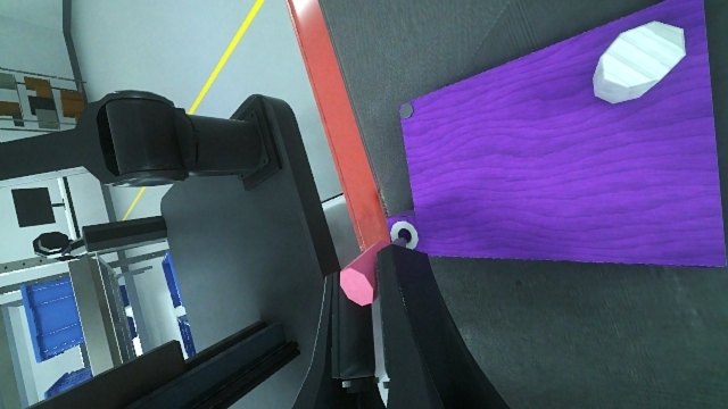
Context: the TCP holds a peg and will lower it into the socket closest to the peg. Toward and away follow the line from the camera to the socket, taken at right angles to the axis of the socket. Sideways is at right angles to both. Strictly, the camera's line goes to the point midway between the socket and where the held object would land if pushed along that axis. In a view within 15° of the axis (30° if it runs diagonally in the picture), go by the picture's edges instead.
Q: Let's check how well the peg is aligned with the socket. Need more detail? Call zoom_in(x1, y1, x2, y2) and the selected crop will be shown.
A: zoom_in(340, 180, 460, 300)
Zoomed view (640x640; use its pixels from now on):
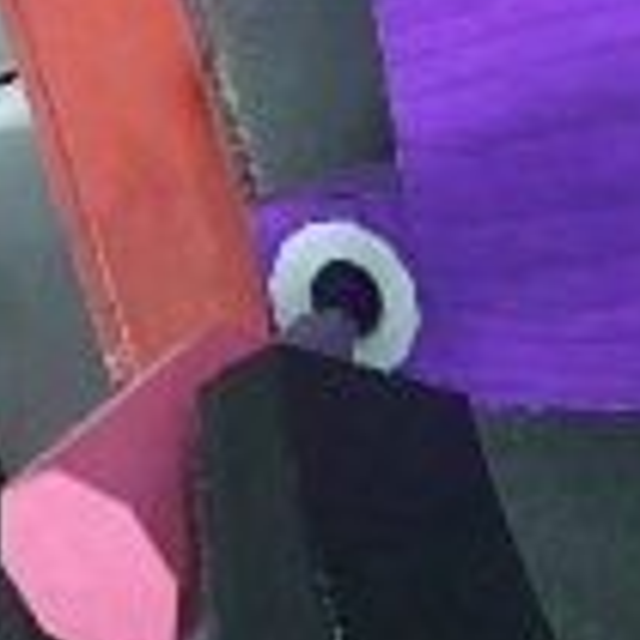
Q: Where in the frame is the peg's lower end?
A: [340, 325]
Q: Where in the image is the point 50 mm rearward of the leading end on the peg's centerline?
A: [82, 574]
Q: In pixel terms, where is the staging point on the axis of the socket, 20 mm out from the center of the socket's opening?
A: [248, 346]
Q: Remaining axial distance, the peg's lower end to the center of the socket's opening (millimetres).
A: 3.5 mm
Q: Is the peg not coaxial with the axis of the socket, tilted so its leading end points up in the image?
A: Yes
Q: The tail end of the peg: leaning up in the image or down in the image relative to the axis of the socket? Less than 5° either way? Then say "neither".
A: Down
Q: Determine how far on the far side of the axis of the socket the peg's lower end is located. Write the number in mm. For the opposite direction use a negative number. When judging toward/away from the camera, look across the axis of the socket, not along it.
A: -0.7
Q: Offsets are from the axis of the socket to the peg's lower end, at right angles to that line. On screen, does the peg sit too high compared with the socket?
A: No
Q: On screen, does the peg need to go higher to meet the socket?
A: Yes
